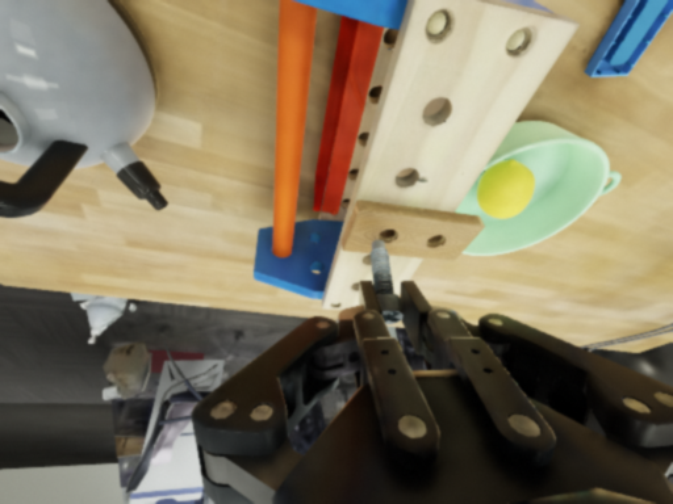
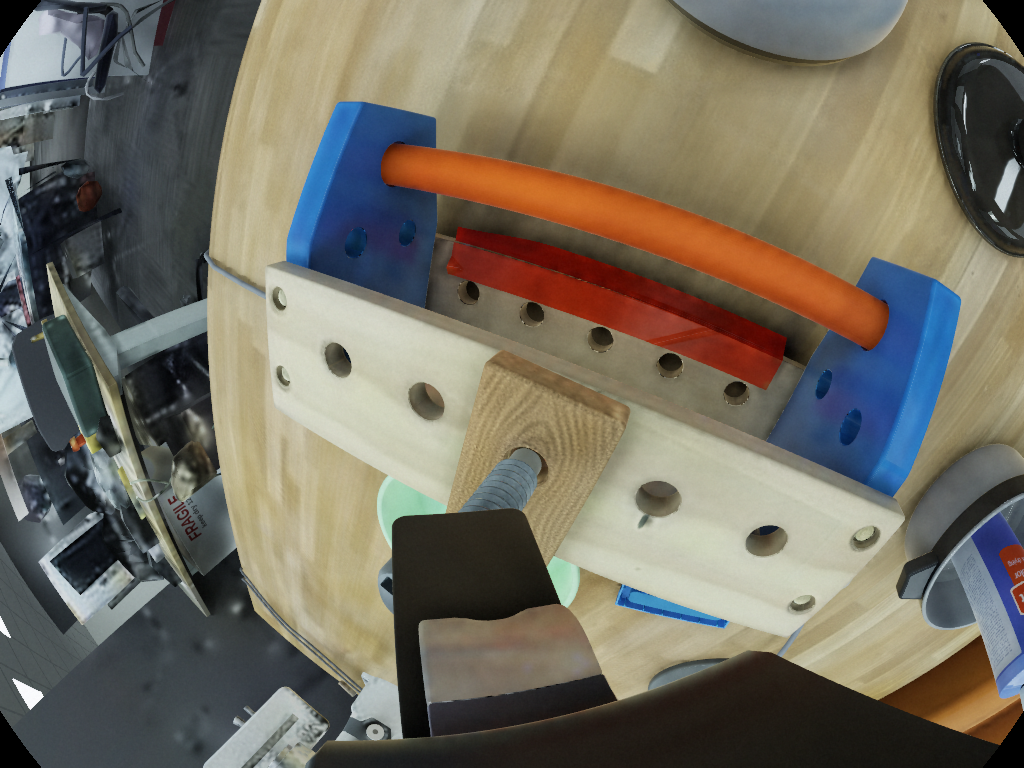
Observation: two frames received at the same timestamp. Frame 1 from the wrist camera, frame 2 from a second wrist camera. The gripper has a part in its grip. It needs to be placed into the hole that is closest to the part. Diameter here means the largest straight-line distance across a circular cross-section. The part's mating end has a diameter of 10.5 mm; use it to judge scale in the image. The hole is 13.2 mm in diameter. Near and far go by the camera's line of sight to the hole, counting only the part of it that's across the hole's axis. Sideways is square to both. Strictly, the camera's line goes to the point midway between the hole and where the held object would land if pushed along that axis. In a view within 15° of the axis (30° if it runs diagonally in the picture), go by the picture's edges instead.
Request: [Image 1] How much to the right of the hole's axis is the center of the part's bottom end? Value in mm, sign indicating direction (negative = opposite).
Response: -7.4
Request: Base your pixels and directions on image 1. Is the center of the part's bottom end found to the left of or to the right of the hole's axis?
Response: left
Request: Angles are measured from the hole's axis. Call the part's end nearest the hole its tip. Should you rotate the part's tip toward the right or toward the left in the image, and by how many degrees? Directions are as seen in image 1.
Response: Toward the left, 3°
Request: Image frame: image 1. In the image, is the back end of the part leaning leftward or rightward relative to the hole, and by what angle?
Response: Leftward, 3°
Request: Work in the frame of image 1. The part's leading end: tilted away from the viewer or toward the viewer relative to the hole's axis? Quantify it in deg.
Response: away, 1°
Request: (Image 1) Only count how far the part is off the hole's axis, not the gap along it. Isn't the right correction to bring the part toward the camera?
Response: No
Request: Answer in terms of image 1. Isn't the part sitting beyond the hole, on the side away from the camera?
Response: No
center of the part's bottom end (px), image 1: (377, 243)
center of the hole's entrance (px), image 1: (388, 236)
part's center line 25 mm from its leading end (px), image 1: (382, 275)
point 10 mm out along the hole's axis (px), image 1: (390, 248)
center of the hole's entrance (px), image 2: (525, 467)
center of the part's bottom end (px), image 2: (527, 461)
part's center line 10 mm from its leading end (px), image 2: (512, 481)
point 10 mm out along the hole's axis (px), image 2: (512, 488)
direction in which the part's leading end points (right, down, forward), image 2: [0.37, -0.34, 0.86]
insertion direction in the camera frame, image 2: [0.38, -0.40, 0.84]
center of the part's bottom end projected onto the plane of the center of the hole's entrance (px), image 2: (536, 446)
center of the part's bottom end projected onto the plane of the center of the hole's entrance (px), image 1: (376, 234)
